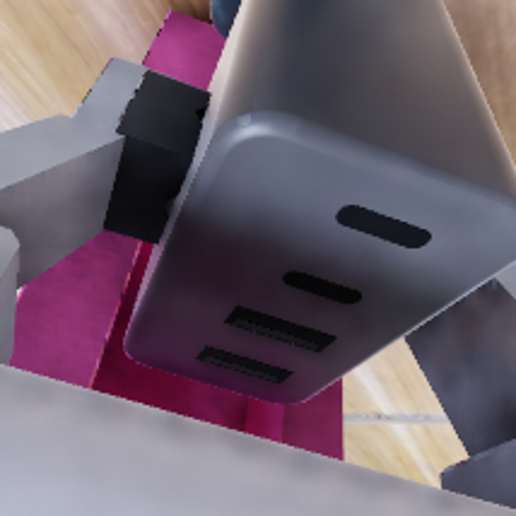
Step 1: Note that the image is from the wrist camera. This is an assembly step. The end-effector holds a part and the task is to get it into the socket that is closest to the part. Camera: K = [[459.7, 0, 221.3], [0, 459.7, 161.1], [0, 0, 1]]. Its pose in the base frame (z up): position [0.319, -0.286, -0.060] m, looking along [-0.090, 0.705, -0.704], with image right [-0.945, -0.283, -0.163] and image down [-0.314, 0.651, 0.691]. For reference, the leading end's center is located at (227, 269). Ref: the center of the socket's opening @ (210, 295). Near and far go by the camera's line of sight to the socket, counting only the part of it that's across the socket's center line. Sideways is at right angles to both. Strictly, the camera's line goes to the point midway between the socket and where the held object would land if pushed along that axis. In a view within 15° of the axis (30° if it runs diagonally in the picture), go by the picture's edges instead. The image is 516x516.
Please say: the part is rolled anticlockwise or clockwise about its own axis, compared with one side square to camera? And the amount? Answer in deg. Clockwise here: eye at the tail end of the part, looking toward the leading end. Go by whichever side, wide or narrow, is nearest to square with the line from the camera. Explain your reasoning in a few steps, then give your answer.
Across its leading end, its midline runs from (161, 248) to (291, 290)
Square to the camera, that would run from (170, 230) to (285, 311)
So it's rolled about 20° anticlockwise
Answer: anticlockwise, 20°
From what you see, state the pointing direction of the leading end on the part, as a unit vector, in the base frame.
[0.03, 1.00, 0.02]
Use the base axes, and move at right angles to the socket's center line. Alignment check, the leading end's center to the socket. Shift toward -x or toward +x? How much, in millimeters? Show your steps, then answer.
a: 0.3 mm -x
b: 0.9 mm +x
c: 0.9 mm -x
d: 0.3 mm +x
Move to the right ≈ -0.2 mm, along [-0.95, 0.00, 0.31]
Move further from the camera ≈ -2.3 mm, along [-0.31, 0.00, -0.95]
x: -0.2 × -0.95 + -2.3 × -0.31 = 0.9 mm
Answer: b
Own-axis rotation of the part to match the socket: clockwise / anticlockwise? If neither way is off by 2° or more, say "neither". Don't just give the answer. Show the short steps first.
Across its leading end, its midline runs from (161, 248) to (291, 290)
Matched to the socket, that would run from (161, 248) to (290, 291)
So it's rolled about 0°
Answer: neither
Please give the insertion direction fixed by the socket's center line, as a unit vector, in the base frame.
[0.00, 1.00, 0.00]
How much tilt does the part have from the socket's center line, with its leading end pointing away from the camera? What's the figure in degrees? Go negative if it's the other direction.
-1
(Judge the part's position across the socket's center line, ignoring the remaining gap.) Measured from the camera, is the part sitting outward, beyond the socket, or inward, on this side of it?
Outward
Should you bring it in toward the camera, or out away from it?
In toward the camera
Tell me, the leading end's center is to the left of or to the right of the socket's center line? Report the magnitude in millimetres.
right, 0.2 mm
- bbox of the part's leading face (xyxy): [125, 168, 295, 410]
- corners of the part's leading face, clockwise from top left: (185, 168), (295, 206), (284, 410), (125, 363)
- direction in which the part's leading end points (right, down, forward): [-0.32, 0.65, 0.69]
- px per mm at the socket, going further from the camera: 4.6
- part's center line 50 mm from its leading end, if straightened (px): (357, 53)
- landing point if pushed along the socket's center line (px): (216, 286)
